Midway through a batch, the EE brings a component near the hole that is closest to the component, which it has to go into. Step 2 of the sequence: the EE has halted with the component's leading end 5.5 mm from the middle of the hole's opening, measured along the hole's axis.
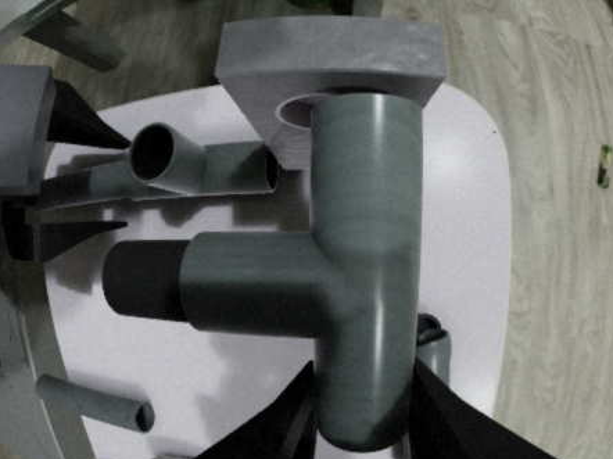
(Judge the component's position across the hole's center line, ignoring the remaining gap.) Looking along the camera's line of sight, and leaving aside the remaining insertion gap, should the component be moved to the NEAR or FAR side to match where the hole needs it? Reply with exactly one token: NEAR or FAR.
FAR

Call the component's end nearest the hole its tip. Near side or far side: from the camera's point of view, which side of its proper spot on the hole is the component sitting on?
Near side

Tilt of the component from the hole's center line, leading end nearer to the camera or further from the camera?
Nearer

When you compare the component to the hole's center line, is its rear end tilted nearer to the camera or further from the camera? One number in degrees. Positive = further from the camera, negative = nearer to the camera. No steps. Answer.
+6.7

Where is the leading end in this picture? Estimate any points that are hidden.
(367,109)

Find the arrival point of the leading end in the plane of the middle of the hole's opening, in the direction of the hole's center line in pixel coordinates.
(366,92)

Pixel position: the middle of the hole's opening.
(327,114)

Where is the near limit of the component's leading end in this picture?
(371,92)
